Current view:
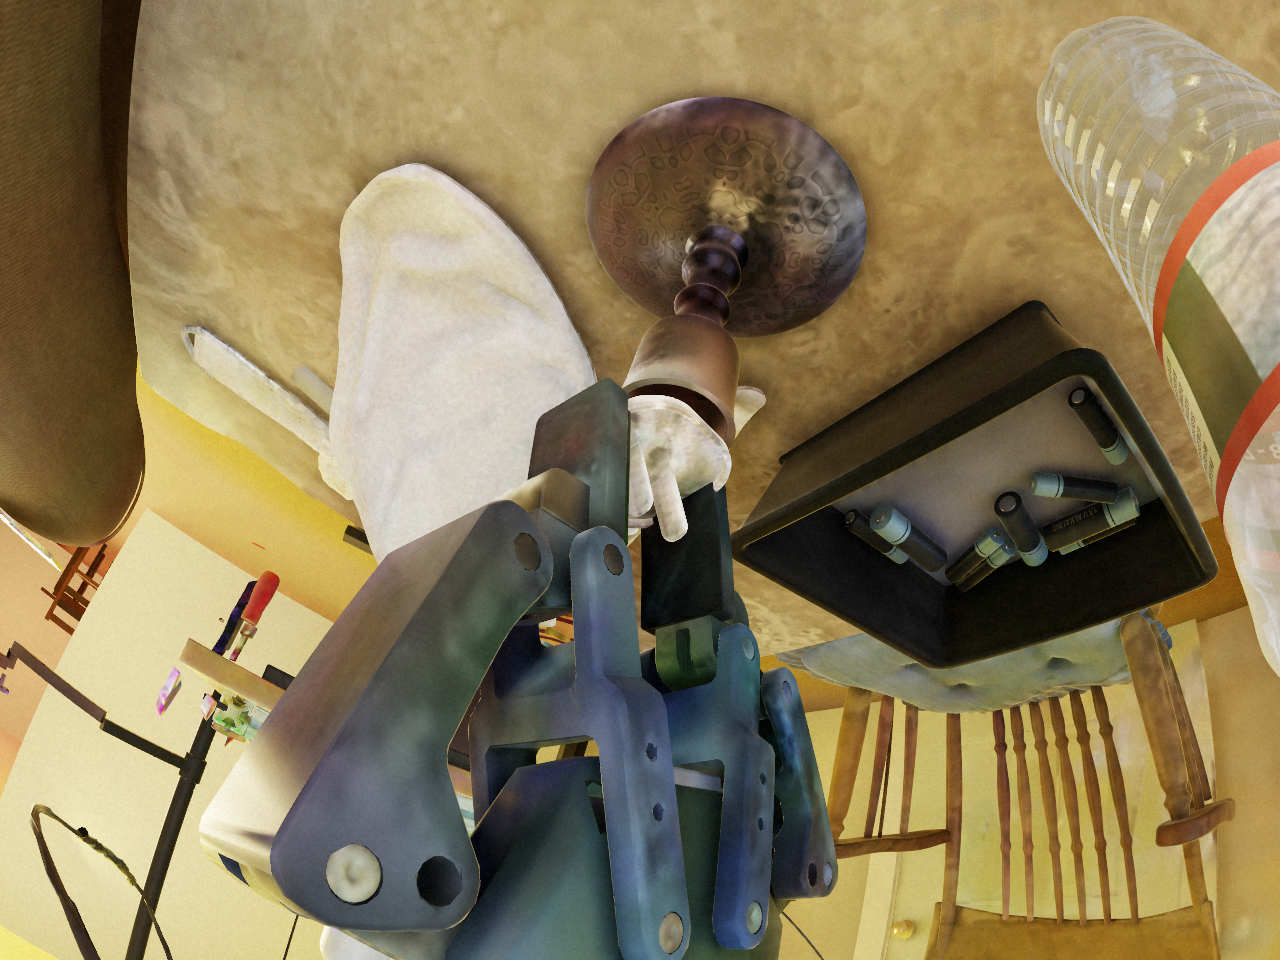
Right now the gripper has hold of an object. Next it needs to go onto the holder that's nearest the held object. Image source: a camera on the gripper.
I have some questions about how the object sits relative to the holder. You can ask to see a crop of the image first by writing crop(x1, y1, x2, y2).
crop(470, 280, 780, 590)
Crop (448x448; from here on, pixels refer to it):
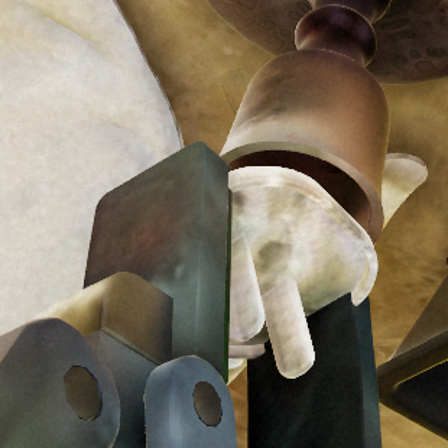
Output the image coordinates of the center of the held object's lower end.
(252, 263)
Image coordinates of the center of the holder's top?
(291, 209)
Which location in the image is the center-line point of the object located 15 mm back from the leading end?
(269, 334)
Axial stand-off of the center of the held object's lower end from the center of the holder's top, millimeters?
8.7 mm
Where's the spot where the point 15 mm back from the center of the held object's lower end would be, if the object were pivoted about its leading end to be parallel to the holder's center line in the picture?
(229, 340)
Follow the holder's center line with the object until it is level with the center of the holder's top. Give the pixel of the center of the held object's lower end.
(264, 222)
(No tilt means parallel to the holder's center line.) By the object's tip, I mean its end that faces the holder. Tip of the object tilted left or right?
Left
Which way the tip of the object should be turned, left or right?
It should be turned to the right.
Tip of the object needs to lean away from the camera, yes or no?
No
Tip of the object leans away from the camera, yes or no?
Yes
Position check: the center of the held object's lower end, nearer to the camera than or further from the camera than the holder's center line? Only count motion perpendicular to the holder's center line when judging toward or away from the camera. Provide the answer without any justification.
further
